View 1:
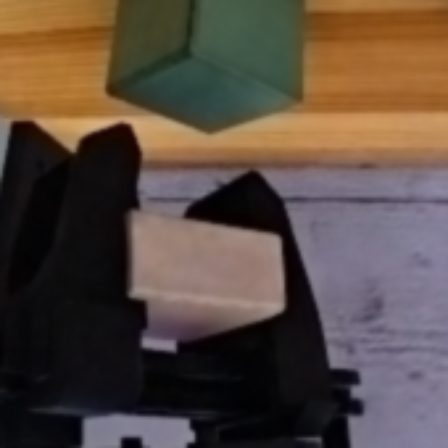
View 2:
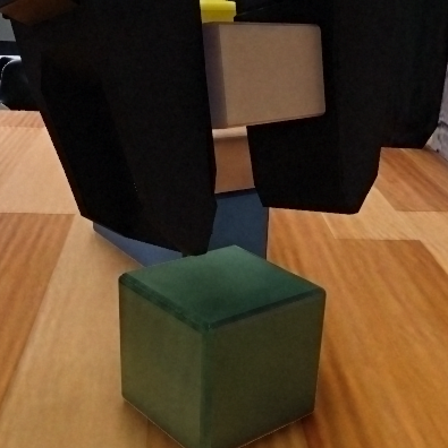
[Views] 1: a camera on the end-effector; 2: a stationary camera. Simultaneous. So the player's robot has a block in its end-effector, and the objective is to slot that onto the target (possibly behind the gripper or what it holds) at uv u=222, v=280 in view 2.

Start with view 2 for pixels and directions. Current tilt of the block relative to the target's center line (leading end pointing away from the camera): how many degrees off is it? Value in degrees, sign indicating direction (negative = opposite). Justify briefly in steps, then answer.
Leading end at [219, 123]
10 mm back along its center line: [214, 62]
If it were straight, that would be at [221, 62]
The difference has a component of 1.4 px away from the camera
At about 0.84 px/mm, that's 1.4 / 0.84 = 1.7 mm
Its tail end leans asin(1.7 / 10) = 10° that way, so its leading end points toward the camera
Answer: -10
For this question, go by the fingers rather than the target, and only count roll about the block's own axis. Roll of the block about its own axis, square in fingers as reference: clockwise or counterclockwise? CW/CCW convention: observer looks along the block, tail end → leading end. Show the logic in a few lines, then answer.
Across its leading end, its midline runs from [159, 126] to [289, 120]
Square in the fingers, that would run from [169, 125] to [279, 122]
So it's rolled about 9° counterclockwise
Answer: Counterclockwise
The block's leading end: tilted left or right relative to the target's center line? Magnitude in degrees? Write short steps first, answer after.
Leading end at [219, 123]
10 mm back along its center line: [214, 62]
If it were straight, that would be at [221, 62]
The difference has a component of 7.6 px left
At about 6.03 px/mm, that's 7.6 / 6.03 = 1.3 mm
Its tail end leans asin(1.3 / 10) = 7° that way, so its leading end points right
Answer: 7° right
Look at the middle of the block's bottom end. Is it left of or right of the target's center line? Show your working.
Leading end at [219, 123], target at [222, 280]
Gap along the axis ≈ 30.5 mm
Pushed straight on, it lands at [215, 285]
Its miss has a component of 7.2 px left
Scale that way ≈ 5.2 px/mm
Offset = 7.2 / 5.2 = 1.4 mm
Answer: Left
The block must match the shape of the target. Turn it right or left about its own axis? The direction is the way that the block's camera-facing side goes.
Left
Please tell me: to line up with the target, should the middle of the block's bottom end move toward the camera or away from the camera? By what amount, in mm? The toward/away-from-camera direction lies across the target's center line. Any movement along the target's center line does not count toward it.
2.7 mm away
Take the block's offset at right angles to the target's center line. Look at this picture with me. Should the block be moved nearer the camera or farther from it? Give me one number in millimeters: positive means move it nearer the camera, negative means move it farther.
-2.7 mm
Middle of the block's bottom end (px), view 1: [171, 247]
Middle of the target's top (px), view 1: [201, 100]
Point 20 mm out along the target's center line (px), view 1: [192, 196]
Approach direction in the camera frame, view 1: [0.12, -0.94, 0.31]
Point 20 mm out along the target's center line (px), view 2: [226, 179]
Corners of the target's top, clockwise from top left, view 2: [115, 272], [235, 242], [330, 288], [206, 329]
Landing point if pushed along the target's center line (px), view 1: [187, 97]
